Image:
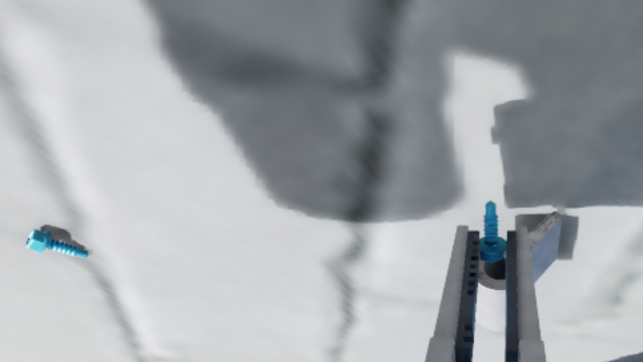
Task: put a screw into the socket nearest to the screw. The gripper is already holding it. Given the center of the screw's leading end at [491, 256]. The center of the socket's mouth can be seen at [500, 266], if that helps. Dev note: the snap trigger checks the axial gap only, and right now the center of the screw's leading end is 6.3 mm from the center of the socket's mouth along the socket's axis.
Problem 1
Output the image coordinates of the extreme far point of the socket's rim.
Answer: [500, 254]

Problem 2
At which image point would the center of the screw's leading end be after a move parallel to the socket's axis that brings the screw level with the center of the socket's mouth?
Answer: [491, 268]

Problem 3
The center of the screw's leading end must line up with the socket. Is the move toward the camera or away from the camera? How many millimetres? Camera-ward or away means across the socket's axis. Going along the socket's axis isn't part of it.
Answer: away, 0.6 mm

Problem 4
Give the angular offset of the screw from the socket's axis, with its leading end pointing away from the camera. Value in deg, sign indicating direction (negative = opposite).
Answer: -17

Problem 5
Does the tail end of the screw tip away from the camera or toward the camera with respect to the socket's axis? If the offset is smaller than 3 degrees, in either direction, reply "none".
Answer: away
